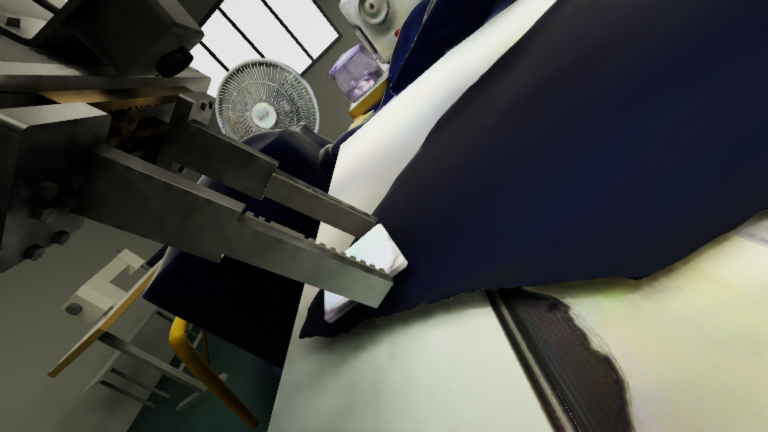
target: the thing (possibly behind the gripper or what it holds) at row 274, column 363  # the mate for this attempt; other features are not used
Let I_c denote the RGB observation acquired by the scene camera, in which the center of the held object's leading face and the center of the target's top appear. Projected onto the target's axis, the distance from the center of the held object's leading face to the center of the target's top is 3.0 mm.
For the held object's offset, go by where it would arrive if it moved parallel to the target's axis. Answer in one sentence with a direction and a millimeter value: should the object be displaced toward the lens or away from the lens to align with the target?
It should be displaced 1.8 mm away from the lens.
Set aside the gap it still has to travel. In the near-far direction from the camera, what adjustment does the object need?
Move it farther from the camera.
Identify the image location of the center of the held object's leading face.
(362, 269)
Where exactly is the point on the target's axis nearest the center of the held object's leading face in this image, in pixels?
(358, 270)
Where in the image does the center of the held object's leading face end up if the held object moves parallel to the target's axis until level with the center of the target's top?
(366, 273)
